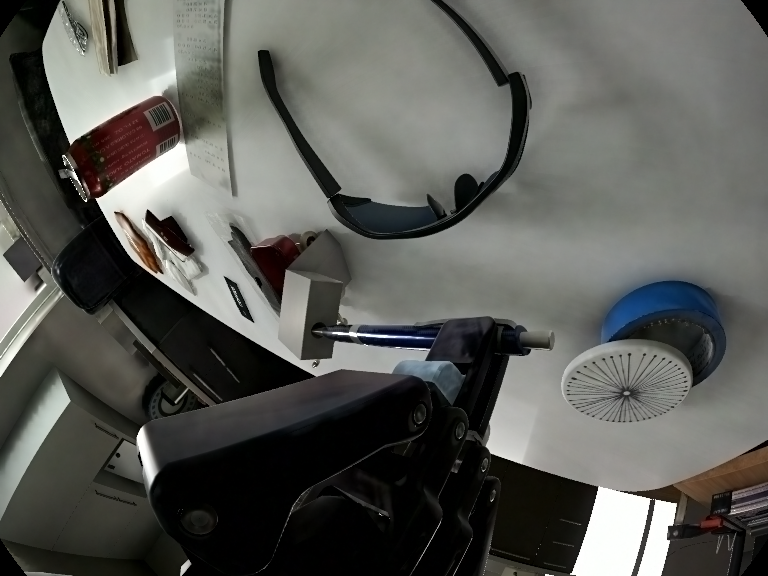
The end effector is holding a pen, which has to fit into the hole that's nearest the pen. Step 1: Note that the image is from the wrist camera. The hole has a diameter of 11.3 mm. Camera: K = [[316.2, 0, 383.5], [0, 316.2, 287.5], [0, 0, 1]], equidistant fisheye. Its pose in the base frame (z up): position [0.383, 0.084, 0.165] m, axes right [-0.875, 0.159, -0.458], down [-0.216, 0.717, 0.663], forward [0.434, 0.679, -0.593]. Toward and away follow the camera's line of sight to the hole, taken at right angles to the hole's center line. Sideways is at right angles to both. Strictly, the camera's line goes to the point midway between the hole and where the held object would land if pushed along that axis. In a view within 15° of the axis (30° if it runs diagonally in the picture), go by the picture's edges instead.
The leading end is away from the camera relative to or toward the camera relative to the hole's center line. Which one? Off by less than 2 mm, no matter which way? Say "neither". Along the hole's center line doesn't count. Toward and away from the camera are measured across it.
Toward
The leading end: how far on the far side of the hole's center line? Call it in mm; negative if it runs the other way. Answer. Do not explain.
-4.8
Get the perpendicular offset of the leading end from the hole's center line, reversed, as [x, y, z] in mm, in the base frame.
[-2.3, 3.4, -3.6]
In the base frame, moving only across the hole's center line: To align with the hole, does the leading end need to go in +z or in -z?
-z
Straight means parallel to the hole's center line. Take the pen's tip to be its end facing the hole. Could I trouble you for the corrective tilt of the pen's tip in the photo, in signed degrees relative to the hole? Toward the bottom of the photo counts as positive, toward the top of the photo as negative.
-15°
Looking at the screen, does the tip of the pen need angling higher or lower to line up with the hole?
Higher
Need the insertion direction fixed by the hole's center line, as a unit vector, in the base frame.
[0.91, 0.29, -0.30]
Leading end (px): [313, 331]
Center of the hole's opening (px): [318, 330]
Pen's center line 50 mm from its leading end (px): [362, 334]
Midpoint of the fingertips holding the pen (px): [478, 337]
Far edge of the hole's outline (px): [324, 334]
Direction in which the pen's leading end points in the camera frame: [-0.69, 0.07, 0.72]
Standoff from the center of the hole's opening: 2.2 mm
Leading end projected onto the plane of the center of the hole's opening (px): [311, 330]
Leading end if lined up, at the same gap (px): [320, 331]
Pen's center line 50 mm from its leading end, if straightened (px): [355, 360]
